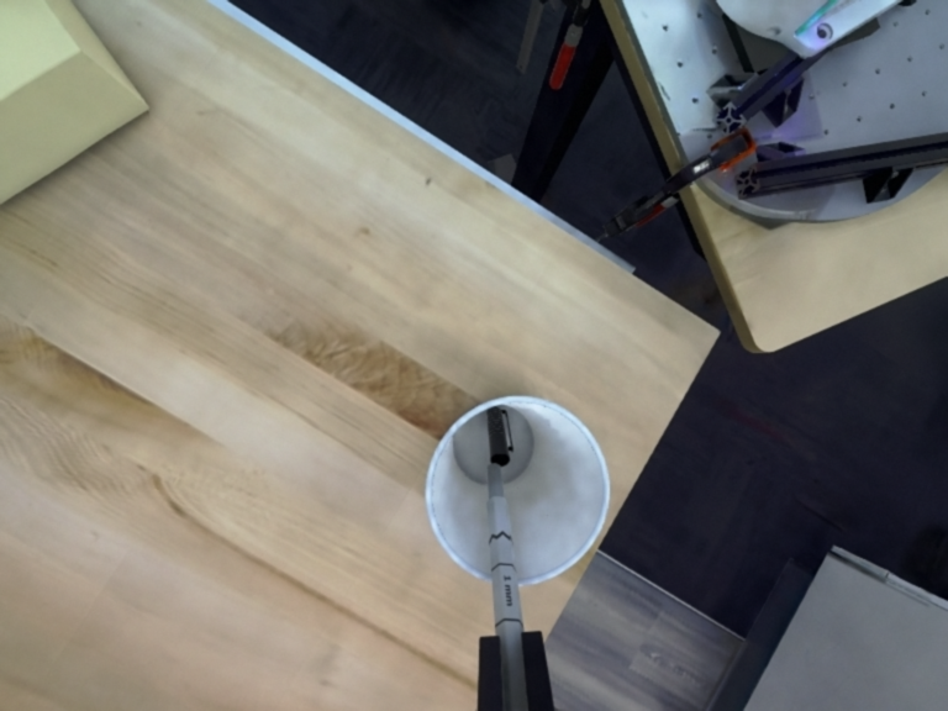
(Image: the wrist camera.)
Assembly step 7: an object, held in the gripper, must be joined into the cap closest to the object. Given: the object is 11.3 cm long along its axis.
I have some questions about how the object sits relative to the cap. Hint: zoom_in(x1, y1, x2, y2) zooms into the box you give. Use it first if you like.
zoom_in(410, 420, 540, 550)
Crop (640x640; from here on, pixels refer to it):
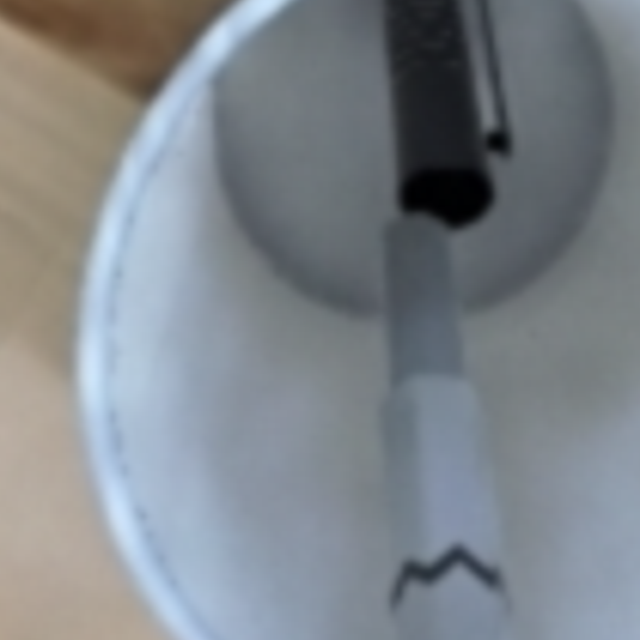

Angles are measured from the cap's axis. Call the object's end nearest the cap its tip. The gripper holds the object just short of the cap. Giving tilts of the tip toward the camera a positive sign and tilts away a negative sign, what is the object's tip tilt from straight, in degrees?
-7°

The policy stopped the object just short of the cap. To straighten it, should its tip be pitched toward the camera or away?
Its tip should be pitched toward the camera.
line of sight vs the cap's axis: 47 deg
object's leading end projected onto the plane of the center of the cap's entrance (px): (411, 208)
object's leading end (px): (414, 241)
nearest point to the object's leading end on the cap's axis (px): (450, 231)
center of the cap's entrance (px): (446, 198)
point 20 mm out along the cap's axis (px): (462, 329)
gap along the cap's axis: 5 mm

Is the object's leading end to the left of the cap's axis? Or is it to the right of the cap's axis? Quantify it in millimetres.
4 mm left
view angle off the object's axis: 42 deg
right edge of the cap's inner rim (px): (487, 194)
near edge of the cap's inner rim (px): (443, 169)
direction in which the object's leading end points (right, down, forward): [-0.02, -0.40, 0.91]
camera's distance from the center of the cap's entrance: 22.8 cm

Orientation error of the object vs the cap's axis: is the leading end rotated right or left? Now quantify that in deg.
0 deg
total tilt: 7 deg
